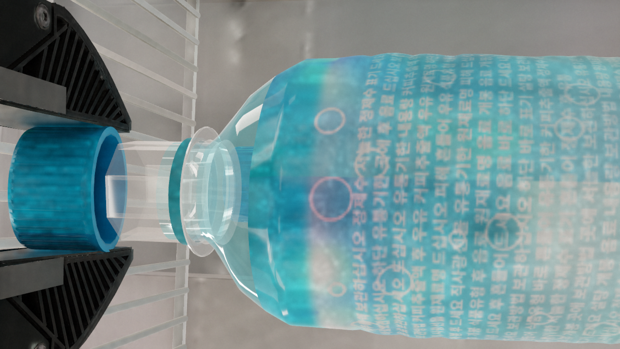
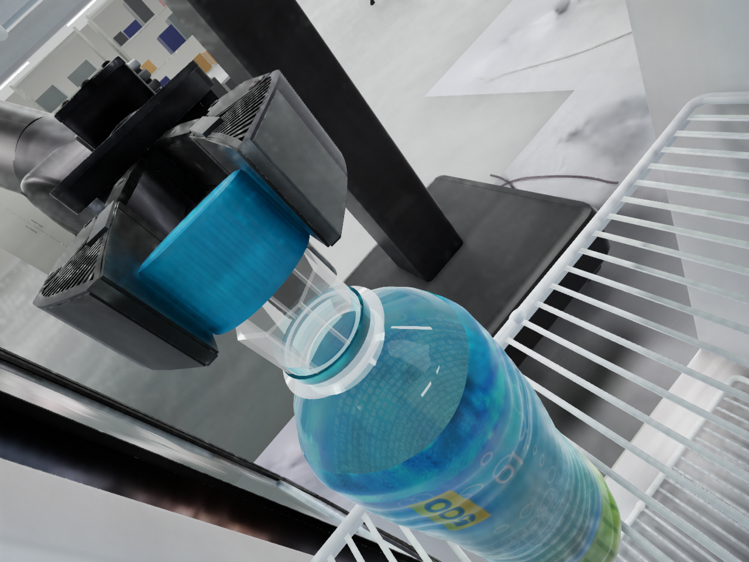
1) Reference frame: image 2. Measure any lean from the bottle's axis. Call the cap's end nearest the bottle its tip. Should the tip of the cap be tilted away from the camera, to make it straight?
Yes
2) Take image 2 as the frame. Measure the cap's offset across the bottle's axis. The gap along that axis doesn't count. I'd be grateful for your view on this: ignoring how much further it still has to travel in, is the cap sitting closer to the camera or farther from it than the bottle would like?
farther
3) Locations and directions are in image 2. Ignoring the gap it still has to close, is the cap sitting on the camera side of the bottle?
No
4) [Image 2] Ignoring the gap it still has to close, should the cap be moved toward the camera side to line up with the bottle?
Yes
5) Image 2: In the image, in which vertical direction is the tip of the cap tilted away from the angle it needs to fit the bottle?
Down
